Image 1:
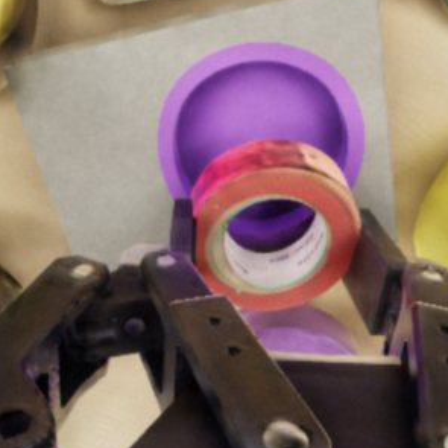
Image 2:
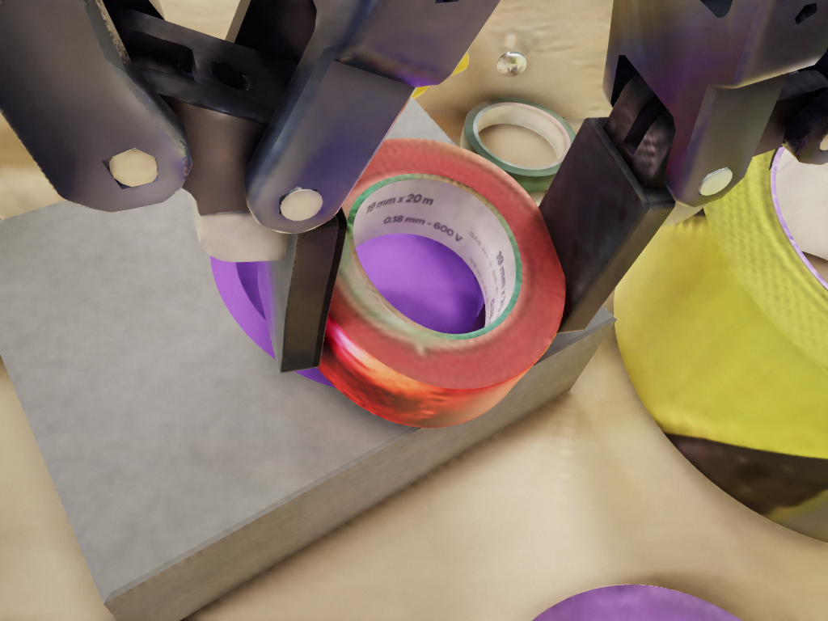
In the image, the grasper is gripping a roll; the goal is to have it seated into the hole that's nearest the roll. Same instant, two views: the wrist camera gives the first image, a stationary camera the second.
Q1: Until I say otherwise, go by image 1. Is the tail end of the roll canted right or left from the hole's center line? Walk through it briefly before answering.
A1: Leading end at (267, 212)
10 mm back along its center line: (271, 231)
If it were straight, that would be at (269, 227)
The difference has a component of 1.4 px right
At about 3.35 px/mm, that's 1.4 / 3.35 = 0.4 mm
Its tail end leans asin(0.4 / 10) = 2° that way, so its leading end points left
So: Right

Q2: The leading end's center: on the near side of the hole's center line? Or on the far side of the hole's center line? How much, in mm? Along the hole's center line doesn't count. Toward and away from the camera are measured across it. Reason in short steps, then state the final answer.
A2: Image 1: leading end at (267, 212), hole at (257, 154)
Image 2: leading end at (413, 302), hole at (364, 256)
Let g be the gap along the axis, d the offset away from image 1's camera, and s the offset to the right in image 1
s ≈ 1.0 mm
In image 1 it looks 18.7 mm out along the axis: 0.33 g + 0.94 d - 0.01 s = 18.7
In image 2 it looks -7.6 mm out along the axis: 0.64 g - 0.64 d + 0.43 s = -7.6
Solving: g = 5.4 mm, d = 18.0 mm
So: Far side, 18.0 mm

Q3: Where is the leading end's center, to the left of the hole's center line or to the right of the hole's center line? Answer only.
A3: Right

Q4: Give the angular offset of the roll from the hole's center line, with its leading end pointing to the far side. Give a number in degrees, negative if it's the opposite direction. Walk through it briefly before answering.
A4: If it were straight, the roll would be seen about 25° from end-on
It's seen about 35° from end-on
Its tail end leans 35 - 25 = 10° to the far side, so its leading end points to the near side
So: -10
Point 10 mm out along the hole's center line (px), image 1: (258, 165)
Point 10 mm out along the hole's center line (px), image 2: (368, 224)
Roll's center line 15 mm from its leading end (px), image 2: (434, 262)
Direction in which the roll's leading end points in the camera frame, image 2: [-0.26, 0.46, 0.85]
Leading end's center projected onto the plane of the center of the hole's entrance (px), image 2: (409, 317)
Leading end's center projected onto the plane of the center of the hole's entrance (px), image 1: (266, 206)
